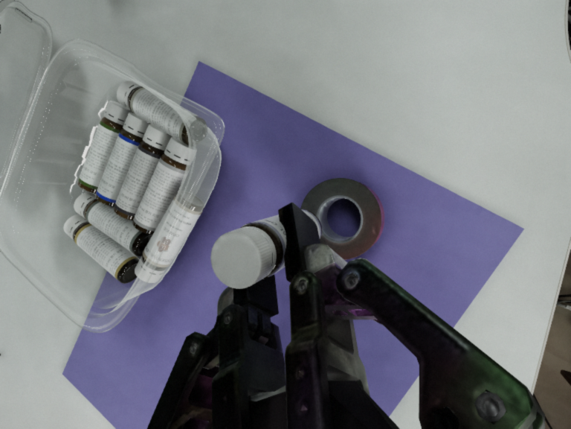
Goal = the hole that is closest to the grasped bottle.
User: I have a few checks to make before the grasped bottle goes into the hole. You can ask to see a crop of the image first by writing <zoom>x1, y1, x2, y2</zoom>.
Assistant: <zoom>210, 130, 400, 320</zoom>
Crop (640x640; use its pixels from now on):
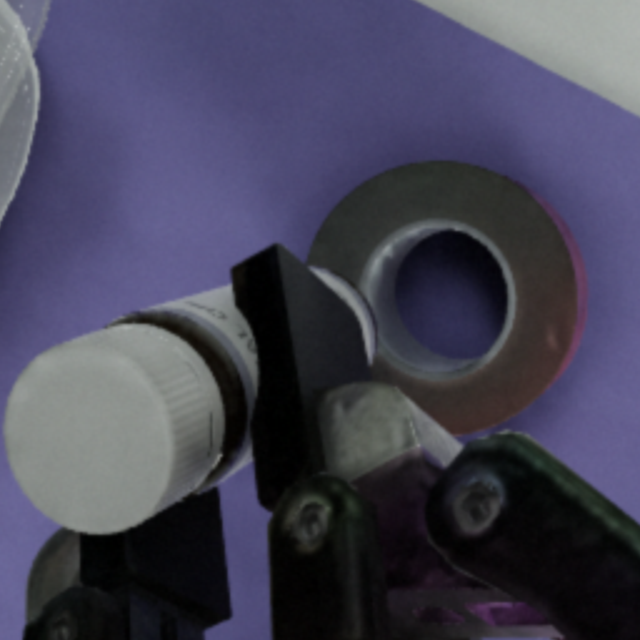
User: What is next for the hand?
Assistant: Swing the grasped bottle's rear end 4.2 deg up in the image, pivoting on its leading end. Move the grasped bottle 15.4 mm right and 4.6 mm up in the image. Then push it straight in.
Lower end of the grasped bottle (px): (313, 333)
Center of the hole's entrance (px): (436, 300)
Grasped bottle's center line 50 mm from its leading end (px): (188, 391)
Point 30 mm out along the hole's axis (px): (400, 309)
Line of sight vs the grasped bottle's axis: 20.7 deg
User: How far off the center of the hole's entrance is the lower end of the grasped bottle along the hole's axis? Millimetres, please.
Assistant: Unclear from nearly end-on: probably 24 to 47 mm. A look from the side would help.
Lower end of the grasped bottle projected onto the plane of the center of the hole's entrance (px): (356, 322)
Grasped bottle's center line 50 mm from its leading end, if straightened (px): (197, 364)
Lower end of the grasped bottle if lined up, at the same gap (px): (403, 308)
